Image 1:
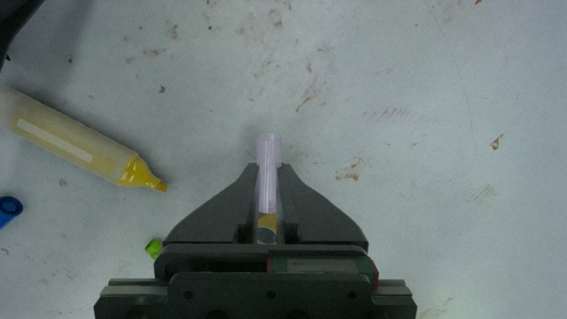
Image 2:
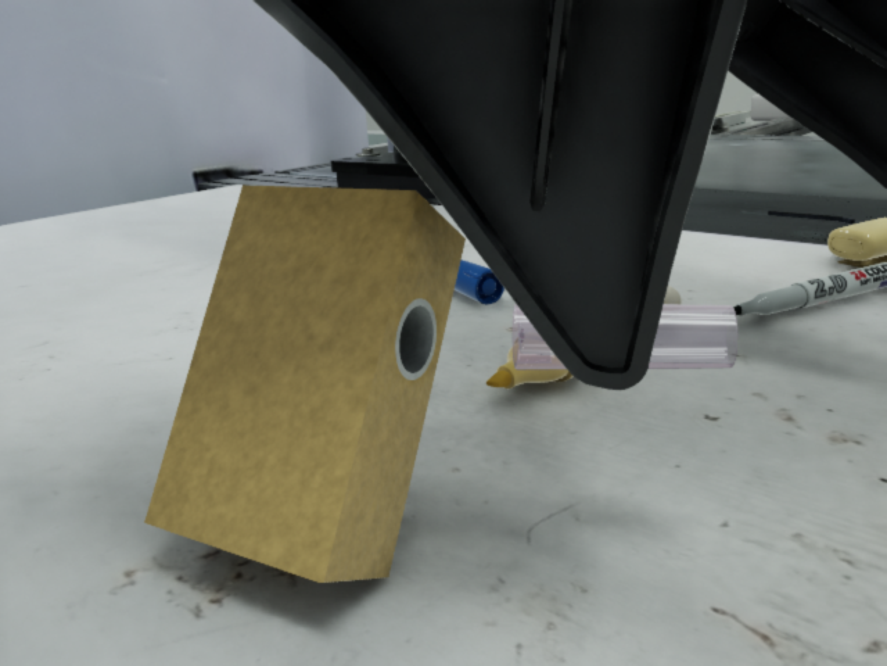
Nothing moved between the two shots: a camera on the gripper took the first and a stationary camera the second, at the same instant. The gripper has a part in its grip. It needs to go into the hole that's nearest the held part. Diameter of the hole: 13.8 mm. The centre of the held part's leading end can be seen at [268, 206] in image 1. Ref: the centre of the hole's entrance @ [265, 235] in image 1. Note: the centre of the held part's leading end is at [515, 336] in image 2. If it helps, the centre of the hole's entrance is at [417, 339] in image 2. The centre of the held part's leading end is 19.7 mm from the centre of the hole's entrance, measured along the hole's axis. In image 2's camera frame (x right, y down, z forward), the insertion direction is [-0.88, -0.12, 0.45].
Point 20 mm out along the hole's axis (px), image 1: [277, 206]
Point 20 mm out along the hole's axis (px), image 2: [507, 352]
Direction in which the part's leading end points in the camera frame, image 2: [-0.98, 0.00, 0.19]
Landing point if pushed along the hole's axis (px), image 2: [427, 324]
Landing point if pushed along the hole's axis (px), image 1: [257, 235]

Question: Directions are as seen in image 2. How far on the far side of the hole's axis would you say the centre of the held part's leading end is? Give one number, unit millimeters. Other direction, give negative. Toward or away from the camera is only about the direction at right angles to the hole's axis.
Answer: 4

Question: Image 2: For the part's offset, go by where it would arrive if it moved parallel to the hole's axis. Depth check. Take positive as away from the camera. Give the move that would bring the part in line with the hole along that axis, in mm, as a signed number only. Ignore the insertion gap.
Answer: -4

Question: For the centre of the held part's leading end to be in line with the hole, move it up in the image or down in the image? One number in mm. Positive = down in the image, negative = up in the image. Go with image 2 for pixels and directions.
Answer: 3

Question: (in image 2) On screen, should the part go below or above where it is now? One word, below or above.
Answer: below

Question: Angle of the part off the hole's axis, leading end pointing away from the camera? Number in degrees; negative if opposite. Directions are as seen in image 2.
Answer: -16

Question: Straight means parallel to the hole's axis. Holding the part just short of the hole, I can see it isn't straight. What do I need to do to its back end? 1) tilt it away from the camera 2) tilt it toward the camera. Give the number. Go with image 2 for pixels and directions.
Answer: 2

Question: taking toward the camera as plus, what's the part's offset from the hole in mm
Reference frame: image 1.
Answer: +3 mm

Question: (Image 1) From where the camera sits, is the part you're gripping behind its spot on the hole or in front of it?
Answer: In front

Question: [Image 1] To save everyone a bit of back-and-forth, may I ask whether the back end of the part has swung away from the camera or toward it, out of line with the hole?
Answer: Toward

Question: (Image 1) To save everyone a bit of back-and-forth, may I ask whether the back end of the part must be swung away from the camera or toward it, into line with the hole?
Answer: Away
